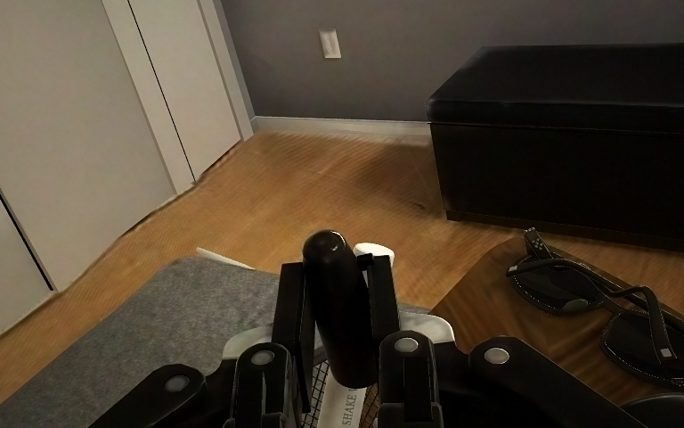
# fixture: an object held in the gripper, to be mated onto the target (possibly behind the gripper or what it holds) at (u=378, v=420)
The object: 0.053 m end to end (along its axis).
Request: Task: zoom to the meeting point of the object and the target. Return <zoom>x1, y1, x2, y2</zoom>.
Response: <zoom>290, 228, 490, 428</zoom>
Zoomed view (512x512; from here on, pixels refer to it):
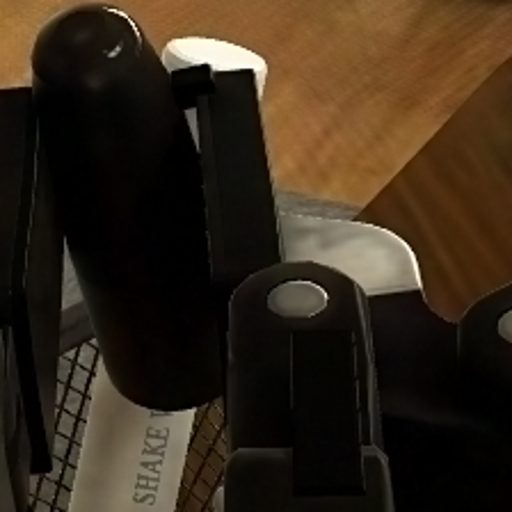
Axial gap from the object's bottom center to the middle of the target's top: 24.9 mm
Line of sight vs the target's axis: 44°
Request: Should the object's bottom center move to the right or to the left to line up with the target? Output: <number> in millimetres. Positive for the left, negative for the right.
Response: +0.2
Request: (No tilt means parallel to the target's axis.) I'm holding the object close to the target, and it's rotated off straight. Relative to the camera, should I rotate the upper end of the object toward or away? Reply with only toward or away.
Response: away
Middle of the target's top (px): [226, 491]
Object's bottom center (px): [179, 348]
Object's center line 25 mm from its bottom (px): [137, 209]
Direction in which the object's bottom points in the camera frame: [0.21, 0.76, 0.61]
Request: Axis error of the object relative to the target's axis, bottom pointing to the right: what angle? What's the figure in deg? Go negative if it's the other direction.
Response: -1
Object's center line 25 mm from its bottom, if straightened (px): [126, 188]
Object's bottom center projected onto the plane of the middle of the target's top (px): [227, 490]
